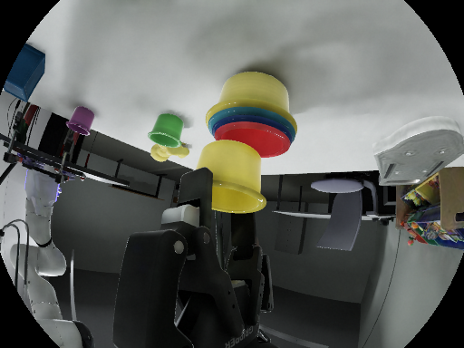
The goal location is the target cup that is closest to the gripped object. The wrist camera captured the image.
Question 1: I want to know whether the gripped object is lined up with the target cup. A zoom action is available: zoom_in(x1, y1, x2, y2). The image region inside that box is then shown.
zoom_in(120, 70, 300, 250)
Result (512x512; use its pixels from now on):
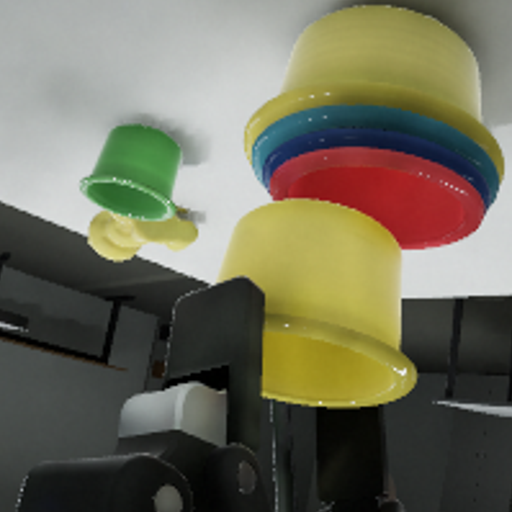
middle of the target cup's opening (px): (375, 213)
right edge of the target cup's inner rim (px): (462, 228)
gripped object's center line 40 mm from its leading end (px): (294, 371)
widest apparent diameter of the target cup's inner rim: 181 px
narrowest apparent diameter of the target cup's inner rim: 75 px
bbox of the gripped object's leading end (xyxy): [237, 195, 399, 289]
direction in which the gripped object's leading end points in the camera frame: [0.15, -0.87, 0.46]
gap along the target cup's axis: 15 mm
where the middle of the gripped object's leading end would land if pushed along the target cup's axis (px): (325, 204)

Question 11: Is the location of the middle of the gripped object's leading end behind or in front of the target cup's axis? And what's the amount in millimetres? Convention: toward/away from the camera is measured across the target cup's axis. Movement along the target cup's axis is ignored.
in front, 1 mm

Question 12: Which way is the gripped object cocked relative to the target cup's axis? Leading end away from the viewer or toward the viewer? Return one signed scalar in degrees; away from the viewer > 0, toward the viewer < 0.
14
